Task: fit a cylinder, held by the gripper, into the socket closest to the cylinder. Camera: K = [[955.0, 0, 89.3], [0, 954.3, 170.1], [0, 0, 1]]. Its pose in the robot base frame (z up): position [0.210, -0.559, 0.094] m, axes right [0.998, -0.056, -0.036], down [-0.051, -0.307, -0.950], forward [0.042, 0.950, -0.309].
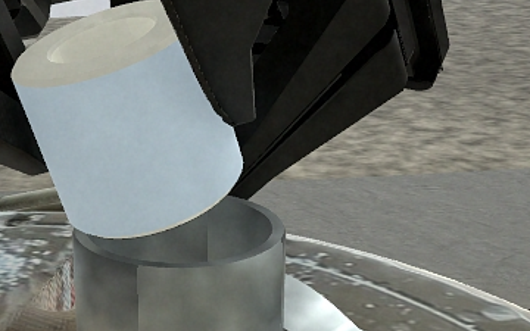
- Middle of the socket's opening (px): x=177, y=225
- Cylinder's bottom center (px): x=155, y=191
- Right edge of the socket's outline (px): x=272, y=225
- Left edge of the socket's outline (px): x=84, y=226
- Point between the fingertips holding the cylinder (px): x=137, y=122
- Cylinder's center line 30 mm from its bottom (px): x=105, y=47
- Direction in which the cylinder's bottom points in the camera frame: [0.33, 0.86, 0.40]
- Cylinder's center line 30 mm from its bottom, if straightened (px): x=153, y=33
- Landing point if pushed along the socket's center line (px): x=156, y=221
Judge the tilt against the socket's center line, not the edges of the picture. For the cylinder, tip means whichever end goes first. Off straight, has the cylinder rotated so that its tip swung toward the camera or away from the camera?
Away from the camera
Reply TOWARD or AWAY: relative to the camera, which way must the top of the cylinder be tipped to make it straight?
AWAY
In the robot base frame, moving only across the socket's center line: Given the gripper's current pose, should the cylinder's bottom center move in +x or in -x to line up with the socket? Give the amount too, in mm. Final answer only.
+x, 4 mm
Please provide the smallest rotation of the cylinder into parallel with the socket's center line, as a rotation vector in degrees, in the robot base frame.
[-6, 17, 0]
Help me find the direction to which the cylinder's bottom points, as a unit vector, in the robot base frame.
[0.30, 0.10, -0.95]
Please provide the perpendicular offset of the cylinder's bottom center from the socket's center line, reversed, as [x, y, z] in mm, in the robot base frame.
[3.8, -2.8, 0.0]
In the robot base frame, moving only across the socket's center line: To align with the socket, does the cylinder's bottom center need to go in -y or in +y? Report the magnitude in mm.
-y, 3 mm
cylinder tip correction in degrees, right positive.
-16
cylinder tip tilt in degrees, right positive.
16
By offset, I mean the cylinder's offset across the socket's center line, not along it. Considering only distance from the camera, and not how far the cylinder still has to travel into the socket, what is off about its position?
It is too far from the camera
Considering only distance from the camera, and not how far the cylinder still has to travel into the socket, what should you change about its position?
Move it closer to the camera
